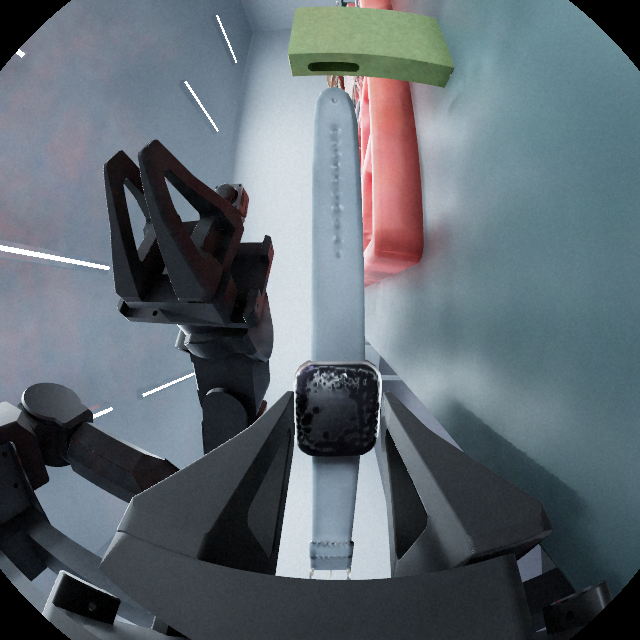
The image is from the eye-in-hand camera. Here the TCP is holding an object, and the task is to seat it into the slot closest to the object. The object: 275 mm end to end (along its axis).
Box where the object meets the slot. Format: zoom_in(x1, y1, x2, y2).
zoom_in(250, 10, 460, 220)
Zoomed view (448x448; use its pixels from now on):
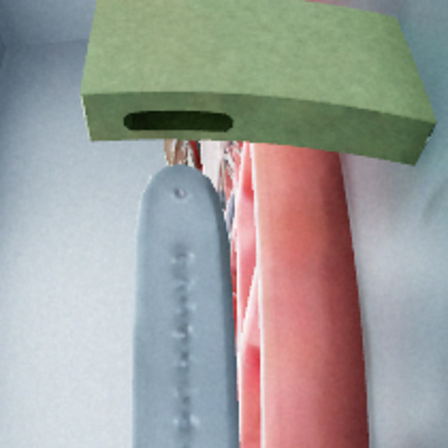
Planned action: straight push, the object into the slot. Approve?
No. Shift the object 11 mm closer to the camera. Then guide it straight in.
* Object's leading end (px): [179, 167]
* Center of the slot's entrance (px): [178, 120]
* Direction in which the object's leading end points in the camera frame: [0.00, -1.00, -0.03]
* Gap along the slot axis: 6 mm
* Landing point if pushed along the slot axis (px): [179, 152]
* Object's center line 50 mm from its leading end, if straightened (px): [177, 335]
